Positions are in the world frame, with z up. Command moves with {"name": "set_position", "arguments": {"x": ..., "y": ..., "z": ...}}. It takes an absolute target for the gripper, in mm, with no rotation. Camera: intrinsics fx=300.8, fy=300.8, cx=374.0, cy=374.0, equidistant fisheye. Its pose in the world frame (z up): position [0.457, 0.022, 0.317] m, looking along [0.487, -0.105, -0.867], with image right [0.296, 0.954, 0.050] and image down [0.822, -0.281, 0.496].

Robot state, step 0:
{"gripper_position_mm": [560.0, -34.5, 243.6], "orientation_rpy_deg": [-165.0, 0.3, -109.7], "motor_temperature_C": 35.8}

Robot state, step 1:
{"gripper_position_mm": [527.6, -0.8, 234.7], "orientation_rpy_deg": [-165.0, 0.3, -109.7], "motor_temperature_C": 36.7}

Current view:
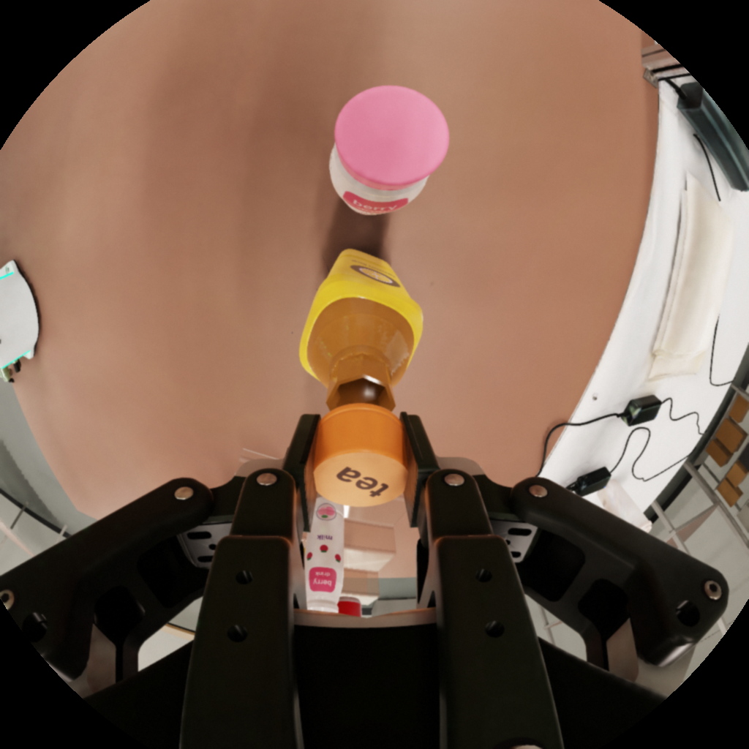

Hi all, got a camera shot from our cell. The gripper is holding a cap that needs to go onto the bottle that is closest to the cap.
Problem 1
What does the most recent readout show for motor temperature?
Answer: 36.7 C
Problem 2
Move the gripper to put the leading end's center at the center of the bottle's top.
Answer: {"name": "set_position", "arguments": {"x": 522.3, "y": 1.5, "z": 224.4}}
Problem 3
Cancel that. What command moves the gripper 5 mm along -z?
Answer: {"name": "set_position", "arguments": {"x": 527.6, "y": -0.8, "z": 229.7}}
